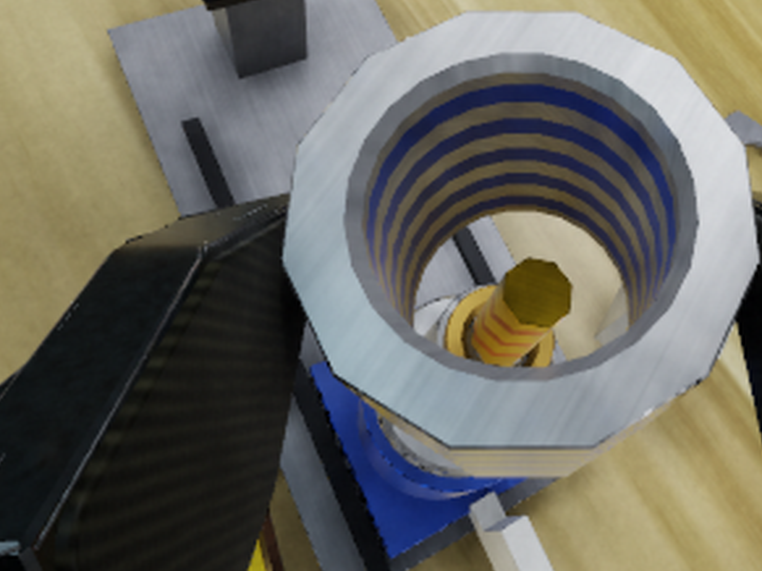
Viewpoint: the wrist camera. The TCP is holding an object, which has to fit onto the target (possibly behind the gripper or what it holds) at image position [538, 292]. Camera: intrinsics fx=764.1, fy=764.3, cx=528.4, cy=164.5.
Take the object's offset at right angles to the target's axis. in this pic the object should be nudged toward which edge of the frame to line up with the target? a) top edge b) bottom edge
a

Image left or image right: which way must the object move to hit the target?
Image right

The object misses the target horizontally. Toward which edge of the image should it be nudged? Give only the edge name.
right

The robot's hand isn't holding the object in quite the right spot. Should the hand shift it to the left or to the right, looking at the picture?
It should shift it to the right.

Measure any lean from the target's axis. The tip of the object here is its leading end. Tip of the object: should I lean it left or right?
Left.

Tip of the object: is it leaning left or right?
Right.
